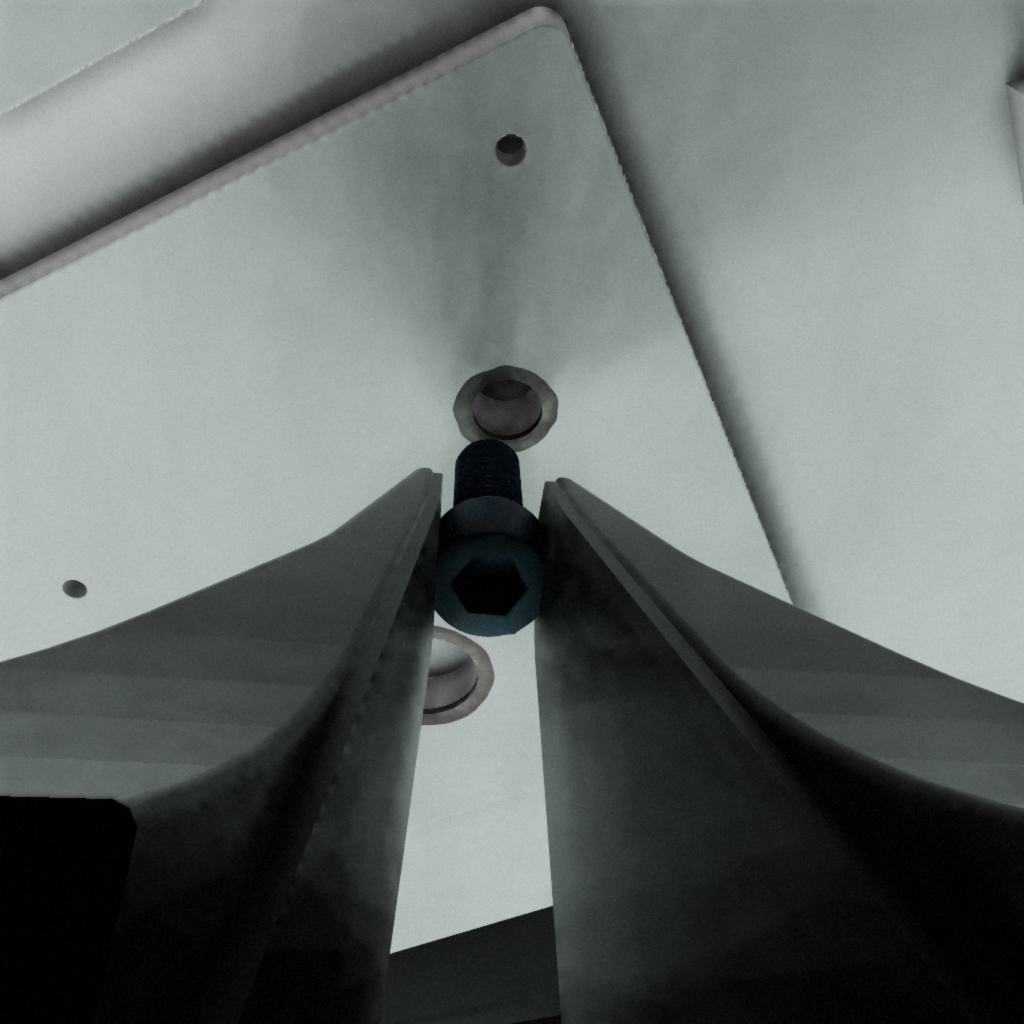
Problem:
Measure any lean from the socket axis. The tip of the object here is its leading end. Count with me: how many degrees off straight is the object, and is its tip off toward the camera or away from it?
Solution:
9 degrees, away from the camera.

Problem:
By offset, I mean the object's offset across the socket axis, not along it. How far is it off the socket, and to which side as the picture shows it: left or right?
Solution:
2.9 mm to the left

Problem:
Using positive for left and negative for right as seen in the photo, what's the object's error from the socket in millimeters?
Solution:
+2.9 mm

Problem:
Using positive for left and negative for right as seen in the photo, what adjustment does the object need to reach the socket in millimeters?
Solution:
-2.9 mm

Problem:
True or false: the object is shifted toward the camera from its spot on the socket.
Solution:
False

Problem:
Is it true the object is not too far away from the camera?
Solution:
No

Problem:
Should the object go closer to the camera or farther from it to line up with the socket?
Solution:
Closer
